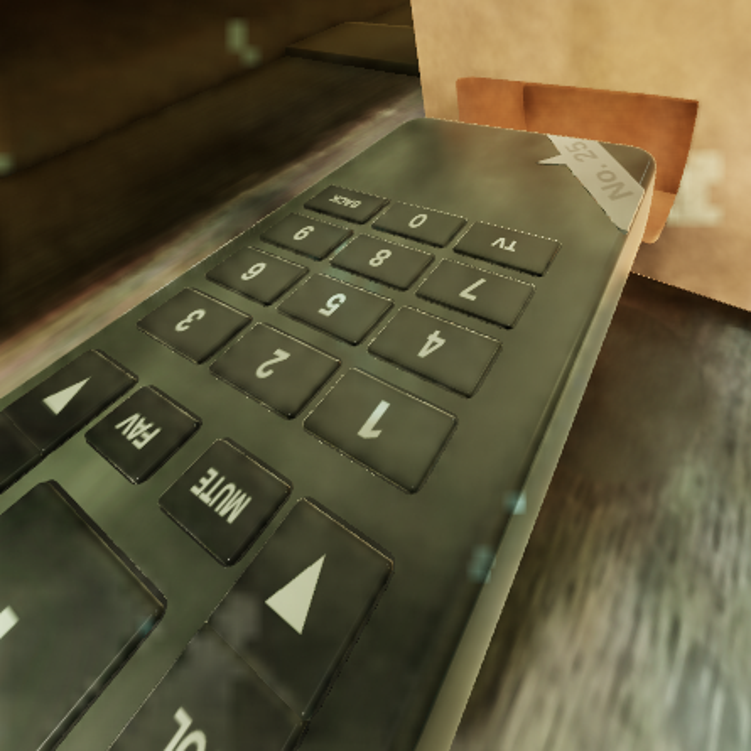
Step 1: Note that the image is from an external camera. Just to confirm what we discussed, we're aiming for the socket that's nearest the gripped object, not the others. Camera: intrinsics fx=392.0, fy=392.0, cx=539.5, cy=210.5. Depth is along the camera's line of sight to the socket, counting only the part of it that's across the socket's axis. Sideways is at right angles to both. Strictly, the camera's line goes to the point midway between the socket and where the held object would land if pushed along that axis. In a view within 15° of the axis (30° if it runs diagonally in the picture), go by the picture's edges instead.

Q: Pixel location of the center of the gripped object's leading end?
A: [529, 185]

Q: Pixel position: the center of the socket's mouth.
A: [555, 155]

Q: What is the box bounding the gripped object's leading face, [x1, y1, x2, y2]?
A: [426, 114, 651, 250]

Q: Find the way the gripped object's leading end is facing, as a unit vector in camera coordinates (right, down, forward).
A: [0.42, -0.60, 0.68]

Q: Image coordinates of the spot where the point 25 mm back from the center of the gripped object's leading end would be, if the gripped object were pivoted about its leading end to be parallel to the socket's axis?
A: [442, 237]

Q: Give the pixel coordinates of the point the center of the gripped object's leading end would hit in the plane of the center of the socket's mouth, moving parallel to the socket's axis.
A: [546, 174]

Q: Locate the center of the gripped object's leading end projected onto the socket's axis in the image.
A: [537, 165]

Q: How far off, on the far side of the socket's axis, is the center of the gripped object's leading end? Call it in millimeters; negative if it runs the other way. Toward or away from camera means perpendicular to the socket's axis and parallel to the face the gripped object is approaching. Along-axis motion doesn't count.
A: 4.5

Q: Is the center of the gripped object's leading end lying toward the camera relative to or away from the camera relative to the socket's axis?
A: away

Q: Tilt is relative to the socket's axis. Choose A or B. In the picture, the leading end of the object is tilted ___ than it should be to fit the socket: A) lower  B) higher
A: B

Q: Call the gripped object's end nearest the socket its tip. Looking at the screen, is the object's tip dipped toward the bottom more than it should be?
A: No

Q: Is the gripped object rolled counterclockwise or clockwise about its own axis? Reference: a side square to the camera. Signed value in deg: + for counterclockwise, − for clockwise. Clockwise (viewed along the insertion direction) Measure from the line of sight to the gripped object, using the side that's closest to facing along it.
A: 36

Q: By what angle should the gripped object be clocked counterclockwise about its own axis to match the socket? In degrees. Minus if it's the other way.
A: 1

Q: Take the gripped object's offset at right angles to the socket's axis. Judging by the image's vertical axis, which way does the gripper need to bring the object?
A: Up

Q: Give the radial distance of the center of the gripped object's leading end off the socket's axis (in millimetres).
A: 5.2 mm
